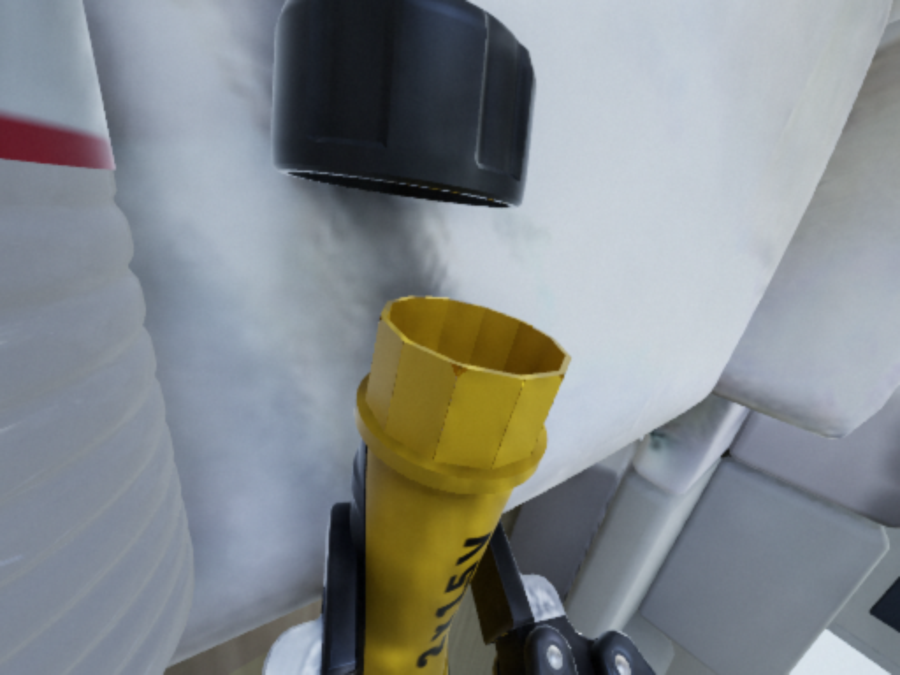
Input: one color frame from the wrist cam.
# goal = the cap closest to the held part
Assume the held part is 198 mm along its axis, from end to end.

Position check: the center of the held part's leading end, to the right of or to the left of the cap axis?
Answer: right

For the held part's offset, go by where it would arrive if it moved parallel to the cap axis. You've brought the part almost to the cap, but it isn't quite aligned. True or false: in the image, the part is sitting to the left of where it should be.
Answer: False

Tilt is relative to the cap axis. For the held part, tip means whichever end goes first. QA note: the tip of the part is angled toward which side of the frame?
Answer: Right

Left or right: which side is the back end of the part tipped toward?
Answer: Left

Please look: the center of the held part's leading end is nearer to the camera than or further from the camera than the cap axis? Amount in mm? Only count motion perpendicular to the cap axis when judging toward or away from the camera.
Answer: Can't tell exactly from this view: somewhere between 15 mm nearer and 3 mm nearer. A closer look or another angle would help.

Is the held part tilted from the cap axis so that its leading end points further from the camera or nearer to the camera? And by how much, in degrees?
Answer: nearer, 1 degree
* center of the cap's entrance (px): (405, 192)
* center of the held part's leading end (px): (476, 328)
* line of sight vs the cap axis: 87 degrees
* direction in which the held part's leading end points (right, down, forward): [0.24, -0.90, -0.36]
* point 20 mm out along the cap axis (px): (398, 280)

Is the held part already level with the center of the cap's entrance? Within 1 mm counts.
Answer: no
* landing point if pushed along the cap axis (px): (497, 204)
